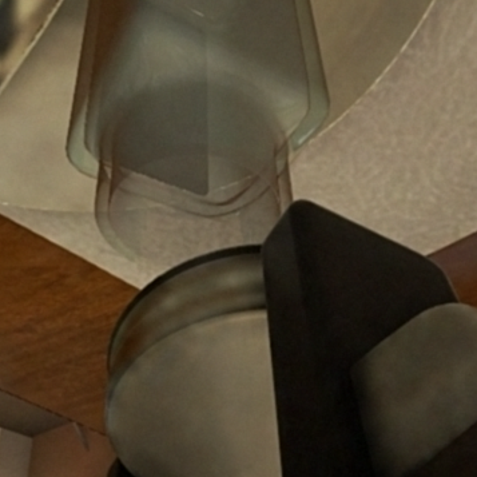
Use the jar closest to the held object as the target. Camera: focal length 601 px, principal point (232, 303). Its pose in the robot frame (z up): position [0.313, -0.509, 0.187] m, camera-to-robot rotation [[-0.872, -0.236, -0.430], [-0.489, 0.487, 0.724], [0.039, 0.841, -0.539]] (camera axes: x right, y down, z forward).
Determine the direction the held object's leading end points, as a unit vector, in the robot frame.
[-0.16, 0.27, -0.95]

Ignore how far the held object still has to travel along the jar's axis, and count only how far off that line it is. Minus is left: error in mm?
10 mm

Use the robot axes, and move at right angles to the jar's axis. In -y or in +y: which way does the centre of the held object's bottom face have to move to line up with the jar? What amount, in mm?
12 mm +y

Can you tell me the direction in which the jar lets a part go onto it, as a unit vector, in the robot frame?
[0.00, 0.00, -1.00]

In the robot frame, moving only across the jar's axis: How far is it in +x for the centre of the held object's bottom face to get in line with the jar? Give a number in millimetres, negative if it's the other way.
4

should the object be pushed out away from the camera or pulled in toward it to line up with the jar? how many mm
pushed out away from the camera, 9 mm

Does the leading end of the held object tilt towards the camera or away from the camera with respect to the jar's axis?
Away

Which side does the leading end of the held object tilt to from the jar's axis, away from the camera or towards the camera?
Away
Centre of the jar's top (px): (195, 219)
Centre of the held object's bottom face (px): (261, 368)
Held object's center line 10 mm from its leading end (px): (266, 422)
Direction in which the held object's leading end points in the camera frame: [-0.03, -0.63, 0.78]
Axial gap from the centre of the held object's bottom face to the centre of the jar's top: 36 mm
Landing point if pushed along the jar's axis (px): (248, 185)
